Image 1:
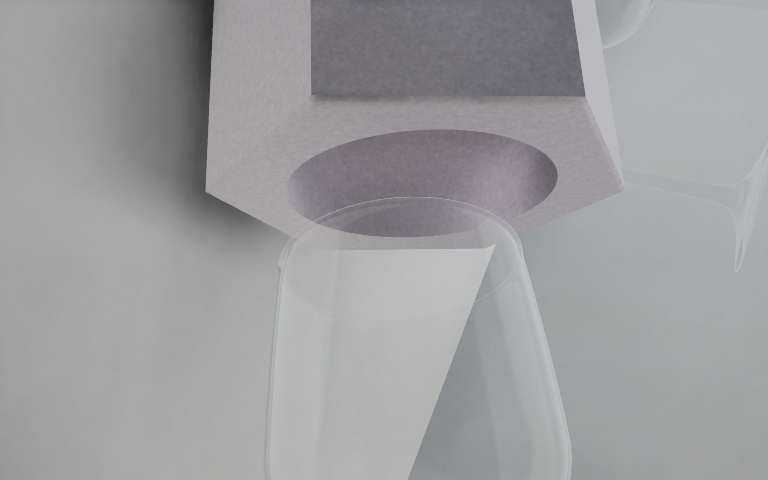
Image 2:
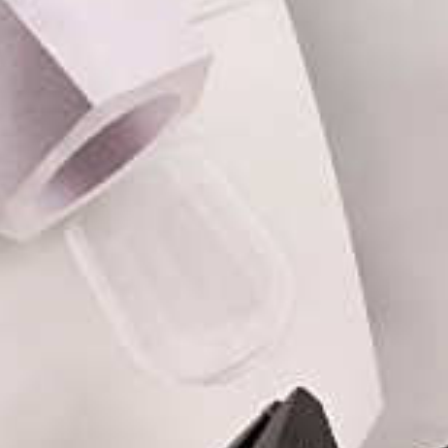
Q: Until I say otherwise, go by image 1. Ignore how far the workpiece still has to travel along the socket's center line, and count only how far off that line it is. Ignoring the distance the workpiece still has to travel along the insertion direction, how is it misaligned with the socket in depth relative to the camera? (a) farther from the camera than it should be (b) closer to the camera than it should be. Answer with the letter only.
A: a
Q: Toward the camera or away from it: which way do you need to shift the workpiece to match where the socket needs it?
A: Toward
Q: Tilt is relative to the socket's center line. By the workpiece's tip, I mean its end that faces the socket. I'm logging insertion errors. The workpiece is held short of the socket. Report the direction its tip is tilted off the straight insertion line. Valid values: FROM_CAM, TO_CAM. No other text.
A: FROM_CAM
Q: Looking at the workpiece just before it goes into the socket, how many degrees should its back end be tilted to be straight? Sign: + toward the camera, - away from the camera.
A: -13°
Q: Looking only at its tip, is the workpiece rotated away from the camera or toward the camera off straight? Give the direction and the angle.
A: Away from the camera, 13°
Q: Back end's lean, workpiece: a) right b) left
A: a
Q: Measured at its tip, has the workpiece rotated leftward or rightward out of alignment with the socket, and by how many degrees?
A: Leftward, 2°
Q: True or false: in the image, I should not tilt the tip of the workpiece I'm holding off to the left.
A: True
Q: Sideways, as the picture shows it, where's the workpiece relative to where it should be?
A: Too far left
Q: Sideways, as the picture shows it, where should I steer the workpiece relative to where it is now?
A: Further right
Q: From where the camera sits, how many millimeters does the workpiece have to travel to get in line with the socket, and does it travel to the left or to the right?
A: 5 mm, to the right
